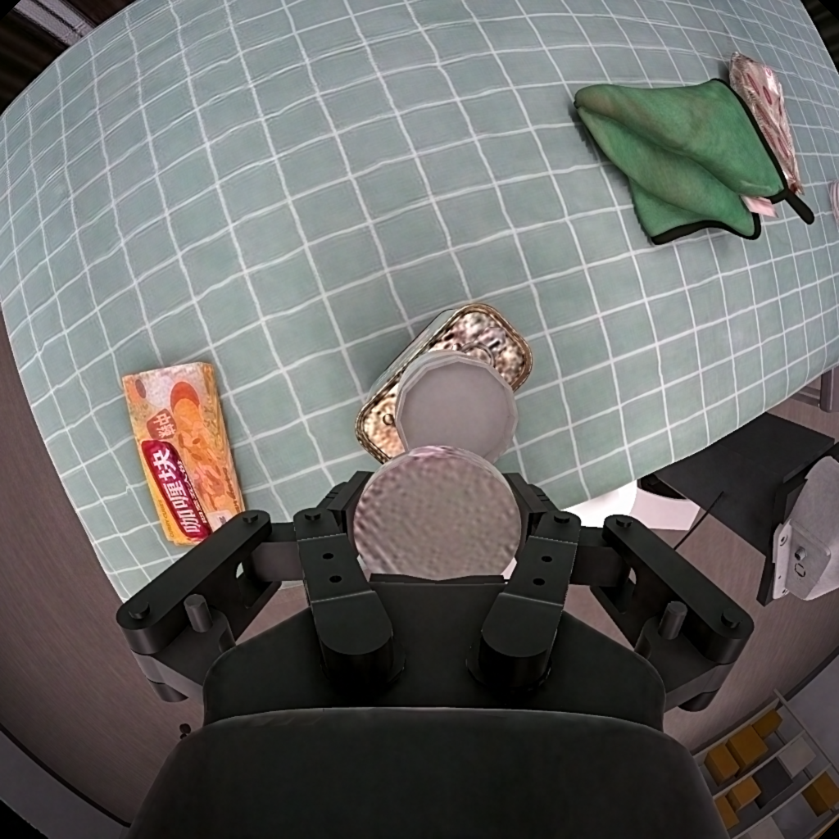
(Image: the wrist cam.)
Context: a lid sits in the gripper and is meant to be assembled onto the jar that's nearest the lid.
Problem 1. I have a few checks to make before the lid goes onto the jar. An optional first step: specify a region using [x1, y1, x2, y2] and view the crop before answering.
[300, 280, 630, 610]
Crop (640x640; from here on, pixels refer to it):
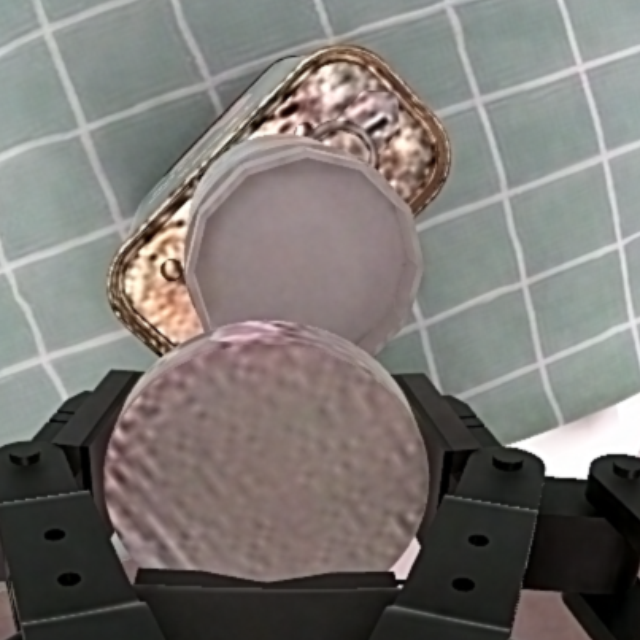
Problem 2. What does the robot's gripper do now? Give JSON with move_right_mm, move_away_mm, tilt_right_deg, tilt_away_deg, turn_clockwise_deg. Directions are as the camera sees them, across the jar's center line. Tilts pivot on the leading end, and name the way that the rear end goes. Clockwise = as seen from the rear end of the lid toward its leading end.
{"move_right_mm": 19.5, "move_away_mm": -22.2, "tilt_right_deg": 6, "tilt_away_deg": 3, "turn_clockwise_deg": 0}
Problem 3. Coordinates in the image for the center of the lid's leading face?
[266, 465]
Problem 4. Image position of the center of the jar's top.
[308, 271]
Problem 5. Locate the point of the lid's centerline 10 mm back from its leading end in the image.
[266, 494]
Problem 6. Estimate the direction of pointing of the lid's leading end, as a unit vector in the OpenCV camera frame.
[0.04, -0.25, 0.97]
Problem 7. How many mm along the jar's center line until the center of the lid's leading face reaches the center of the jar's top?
28.6 mm
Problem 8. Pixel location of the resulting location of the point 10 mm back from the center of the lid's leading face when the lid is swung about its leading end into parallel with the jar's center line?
[272, 494]
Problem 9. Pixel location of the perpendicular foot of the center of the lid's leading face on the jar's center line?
[335, 317]
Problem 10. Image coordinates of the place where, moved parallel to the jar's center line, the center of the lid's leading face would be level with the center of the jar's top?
[252, 398]
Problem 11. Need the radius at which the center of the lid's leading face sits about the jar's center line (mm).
29.6 mm
